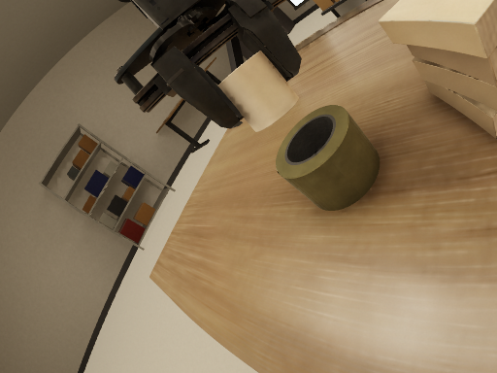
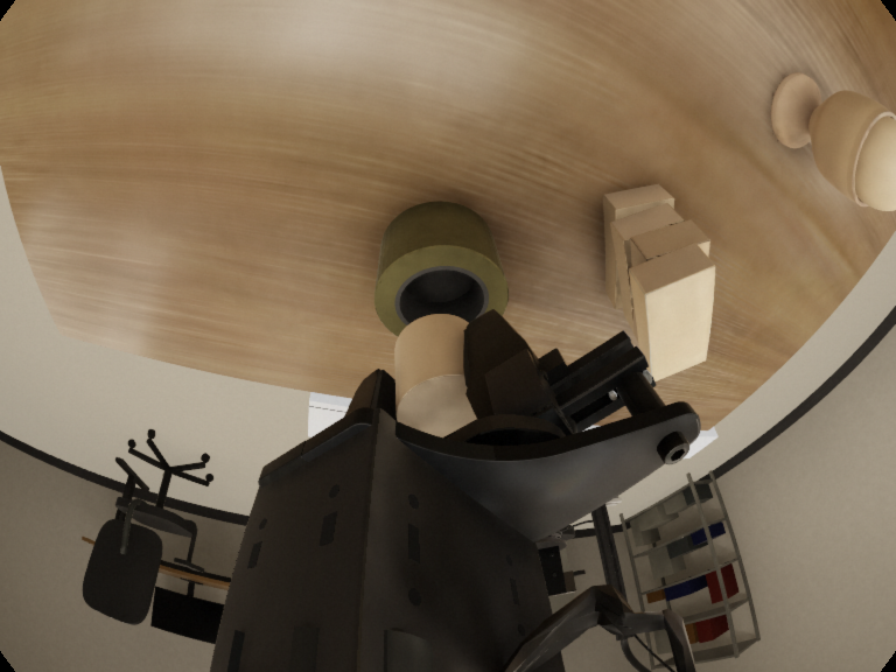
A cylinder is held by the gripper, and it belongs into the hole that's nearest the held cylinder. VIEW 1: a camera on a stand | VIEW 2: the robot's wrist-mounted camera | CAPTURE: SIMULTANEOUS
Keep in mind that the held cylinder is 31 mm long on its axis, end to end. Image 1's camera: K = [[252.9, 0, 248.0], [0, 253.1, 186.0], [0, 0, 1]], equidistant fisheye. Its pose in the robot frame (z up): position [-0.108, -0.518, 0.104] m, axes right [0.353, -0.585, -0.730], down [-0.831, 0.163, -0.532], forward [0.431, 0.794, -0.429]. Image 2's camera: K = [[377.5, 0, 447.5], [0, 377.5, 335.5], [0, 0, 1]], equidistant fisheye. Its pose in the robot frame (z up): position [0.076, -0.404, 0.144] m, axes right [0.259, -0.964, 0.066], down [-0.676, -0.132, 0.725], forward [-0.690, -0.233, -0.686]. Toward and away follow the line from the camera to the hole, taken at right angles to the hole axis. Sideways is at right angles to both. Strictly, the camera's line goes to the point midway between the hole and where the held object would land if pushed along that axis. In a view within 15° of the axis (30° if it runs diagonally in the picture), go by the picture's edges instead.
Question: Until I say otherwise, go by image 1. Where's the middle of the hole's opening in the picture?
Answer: (309, 138)
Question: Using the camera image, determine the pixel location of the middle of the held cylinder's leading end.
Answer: (276, 114)
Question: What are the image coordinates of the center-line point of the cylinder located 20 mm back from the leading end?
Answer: (252, 84)
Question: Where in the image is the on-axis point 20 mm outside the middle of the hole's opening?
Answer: (284, 115)
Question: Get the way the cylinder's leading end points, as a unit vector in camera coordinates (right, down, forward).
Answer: [0.64, 0.69, 0.33]
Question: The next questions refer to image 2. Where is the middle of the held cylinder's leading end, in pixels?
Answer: (437, 348)
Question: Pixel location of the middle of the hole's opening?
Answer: (442, 303)
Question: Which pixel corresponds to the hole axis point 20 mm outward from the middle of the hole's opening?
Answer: (445, 341)
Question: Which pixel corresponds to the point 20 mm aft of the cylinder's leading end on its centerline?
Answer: (443, 387)
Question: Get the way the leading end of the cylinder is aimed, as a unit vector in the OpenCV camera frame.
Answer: [-0.12, -0.57, 0.82]
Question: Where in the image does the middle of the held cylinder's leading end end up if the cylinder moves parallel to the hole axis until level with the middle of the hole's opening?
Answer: (434, 303)
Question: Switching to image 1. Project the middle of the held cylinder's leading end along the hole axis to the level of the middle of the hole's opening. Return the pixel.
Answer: (305, 141)
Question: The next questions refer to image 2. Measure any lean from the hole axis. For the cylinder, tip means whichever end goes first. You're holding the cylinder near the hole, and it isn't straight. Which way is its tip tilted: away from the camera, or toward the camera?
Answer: away
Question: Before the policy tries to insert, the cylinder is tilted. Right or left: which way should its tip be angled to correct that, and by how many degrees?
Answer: Right, 3 degrees
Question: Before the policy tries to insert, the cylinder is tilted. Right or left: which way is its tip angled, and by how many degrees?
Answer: Left, 3 degrees
